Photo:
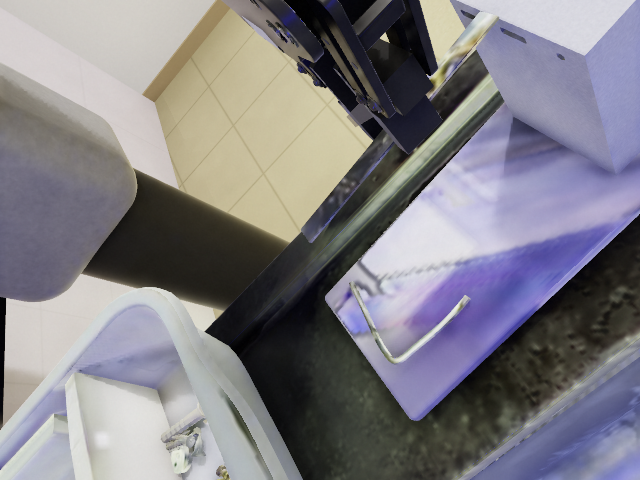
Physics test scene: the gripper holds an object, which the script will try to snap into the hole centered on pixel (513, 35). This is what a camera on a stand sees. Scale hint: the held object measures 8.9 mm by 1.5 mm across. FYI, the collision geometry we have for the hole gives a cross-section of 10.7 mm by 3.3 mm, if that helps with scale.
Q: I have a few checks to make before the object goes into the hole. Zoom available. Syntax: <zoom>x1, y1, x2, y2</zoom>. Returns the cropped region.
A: <zoom>410, 0, 530, 120</zoom>
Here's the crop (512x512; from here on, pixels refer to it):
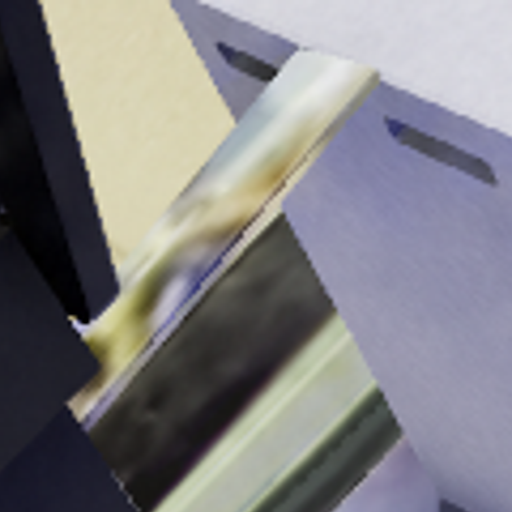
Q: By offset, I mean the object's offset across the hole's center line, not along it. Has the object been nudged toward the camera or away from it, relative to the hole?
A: Toward it
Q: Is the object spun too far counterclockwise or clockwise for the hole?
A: Counterclockwise
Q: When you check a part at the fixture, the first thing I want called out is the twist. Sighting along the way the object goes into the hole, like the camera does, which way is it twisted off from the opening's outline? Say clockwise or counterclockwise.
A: counterclockwise
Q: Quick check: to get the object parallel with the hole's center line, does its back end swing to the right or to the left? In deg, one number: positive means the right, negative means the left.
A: -0.7
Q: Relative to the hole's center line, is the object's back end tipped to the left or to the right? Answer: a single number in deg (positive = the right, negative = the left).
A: 0.7
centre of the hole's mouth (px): [440, 151]
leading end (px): [341, 61]
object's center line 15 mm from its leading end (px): [202, 229]
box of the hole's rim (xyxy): [381, 113, 500, 189]
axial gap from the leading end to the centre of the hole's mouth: 1.1 mm
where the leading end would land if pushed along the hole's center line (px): [352, 49]
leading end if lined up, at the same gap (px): [429, 162]
